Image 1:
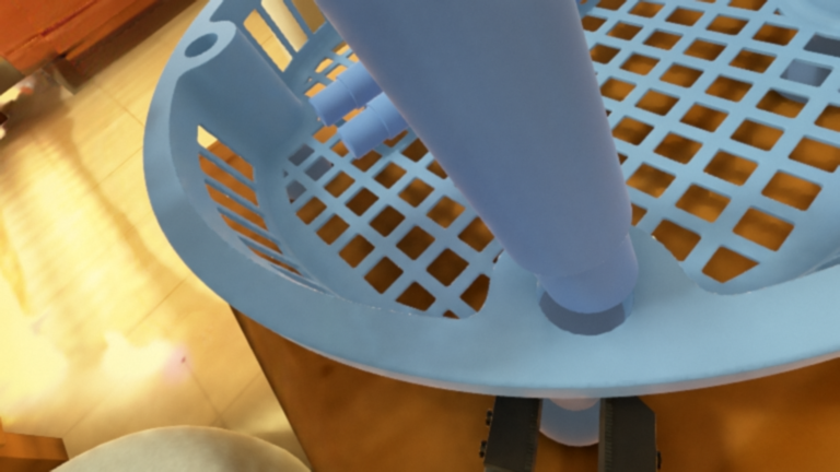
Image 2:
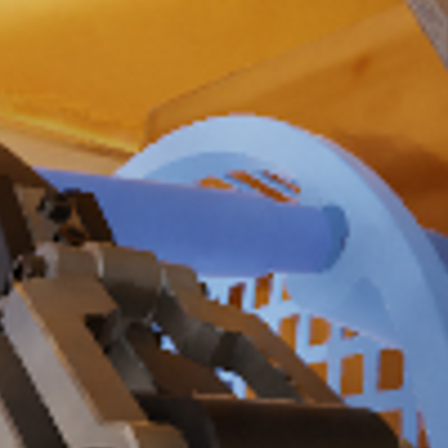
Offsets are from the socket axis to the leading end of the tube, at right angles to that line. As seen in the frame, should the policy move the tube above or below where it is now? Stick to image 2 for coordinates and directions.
Above
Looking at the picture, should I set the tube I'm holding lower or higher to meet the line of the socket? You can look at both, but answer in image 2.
higher
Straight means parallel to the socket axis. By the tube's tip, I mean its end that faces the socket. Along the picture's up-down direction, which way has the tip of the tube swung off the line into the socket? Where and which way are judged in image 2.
Upward
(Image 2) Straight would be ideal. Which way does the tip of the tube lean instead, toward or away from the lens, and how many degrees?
Away from the lens, 12.9°
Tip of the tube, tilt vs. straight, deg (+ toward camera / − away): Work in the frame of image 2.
-12.9°
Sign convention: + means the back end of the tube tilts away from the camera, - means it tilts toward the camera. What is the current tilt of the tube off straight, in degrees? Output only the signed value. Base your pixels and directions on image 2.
-12.9
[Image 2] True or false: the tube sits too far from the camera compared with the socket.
True
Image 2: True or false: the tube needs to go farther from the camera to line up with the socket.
False
